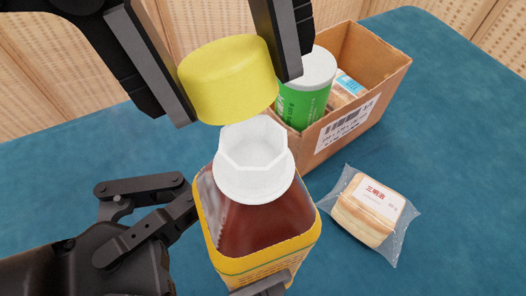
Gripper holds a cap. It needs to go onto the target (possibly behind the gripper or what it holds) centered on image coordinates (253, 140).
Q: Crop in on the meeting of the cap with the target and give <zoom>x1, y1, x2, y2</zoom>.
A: <zoom>150, 30, 340, 220</zoom>
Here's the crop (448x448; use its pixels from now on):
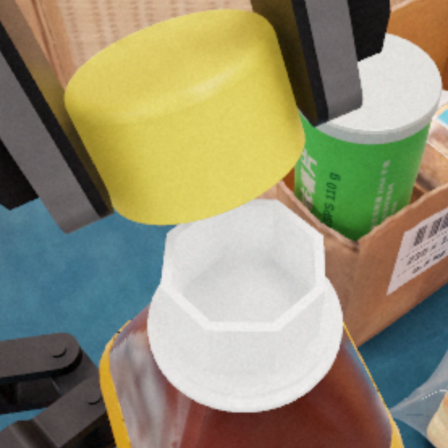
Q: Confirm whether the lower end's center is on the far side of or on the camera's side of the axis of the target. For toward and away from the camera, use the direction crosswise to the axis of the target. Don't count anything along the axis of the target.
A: far side
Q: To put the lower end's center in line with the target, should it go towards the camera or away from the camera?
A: towards
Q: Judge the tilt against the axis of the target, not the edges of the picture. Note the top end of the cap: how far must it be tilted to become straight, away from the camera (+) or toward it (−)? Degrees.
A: -17.2°
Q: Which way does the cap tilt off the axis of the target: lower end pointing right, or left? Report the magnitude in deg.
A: 14.6° right
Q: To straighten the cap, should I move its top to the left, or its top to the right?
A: Top to the right
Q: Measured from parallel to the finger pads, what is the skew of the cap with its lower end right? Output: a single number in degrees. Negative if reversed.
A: -1.1
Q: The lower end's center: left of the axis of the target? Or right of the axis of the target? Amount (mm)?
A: 4.8 mm left
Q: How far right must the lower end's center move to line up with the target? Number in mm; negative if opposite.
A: 4.8
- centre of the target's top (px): (244, 260)
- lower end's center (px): (205, 162)
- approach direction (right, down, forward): [-0.01, 0.56, 0.83]
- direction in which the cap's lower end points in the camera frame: [0.27, 0.74, 0.62]
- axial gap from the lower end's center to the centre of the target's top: 6.4 mm
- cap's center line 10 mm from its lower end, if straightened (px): (201, 112)
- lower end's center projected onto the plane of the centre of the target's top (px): (208, 190)
